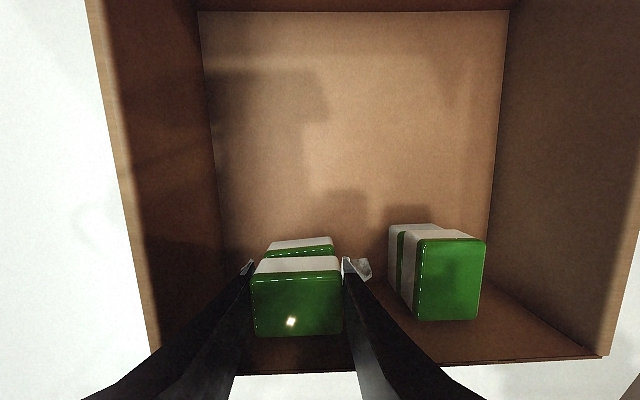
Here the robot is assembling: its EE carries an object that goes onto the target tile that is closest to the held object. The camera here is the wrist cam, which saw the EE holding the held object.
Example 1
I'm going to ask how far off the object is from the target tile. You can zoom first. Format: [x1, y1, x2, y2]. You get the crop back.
[240, 200, 370, 330]
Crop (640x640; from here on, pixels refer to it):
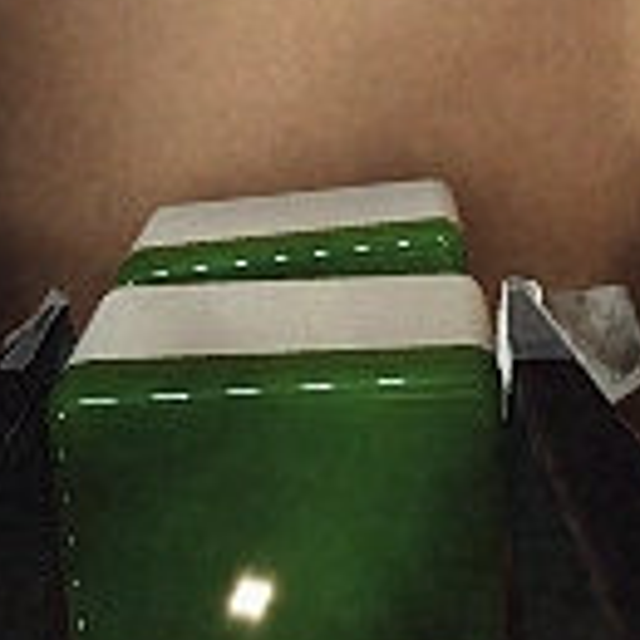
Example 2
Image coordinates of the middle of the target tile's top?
(302, 374)
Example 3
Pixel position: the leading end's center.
(299, 399)
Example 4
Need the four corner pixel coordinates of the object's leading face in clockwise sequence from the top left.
(103, 281), (479, 266), (482, 510), (128, 525)
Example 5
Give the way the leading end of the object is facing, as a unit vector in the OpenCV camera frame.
[-0.02, -0.20, 0.98]
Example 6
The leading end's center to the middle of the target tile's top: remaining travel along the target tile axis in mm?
6 mm
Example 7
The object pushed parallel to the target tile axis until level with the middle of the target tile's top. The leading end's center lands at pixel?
(302, 373)
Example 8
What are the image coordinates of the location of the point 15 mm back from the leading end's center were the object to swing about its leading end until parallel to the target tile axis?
(288, 482)
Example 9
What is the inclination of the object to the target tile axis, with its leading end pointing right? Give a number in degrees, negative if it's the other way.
0
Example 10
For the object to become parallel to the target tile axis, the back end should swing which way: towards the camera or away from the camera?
Towards
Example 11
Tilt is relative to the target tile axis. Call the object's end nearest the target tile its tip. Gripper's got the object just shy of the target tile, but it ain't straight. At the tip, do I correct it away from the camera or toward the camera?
Away
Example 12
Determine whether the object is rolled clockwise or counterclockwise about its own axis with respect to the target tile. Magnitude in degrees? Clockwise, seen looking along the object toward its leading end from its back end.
3 degrees clockwise
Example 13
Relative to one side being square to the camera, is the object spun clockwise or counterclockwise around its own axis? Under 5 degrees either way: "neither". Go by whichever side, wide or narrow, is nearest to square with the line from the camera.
Counterclockwise
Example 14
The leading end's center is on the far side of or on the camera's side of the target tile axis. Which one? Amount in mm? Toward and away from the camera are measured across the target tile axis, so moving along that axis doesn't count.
0 mm
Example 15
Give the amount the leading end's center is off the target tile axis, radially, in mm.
0
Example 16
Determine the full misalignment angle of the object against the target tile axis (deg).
3
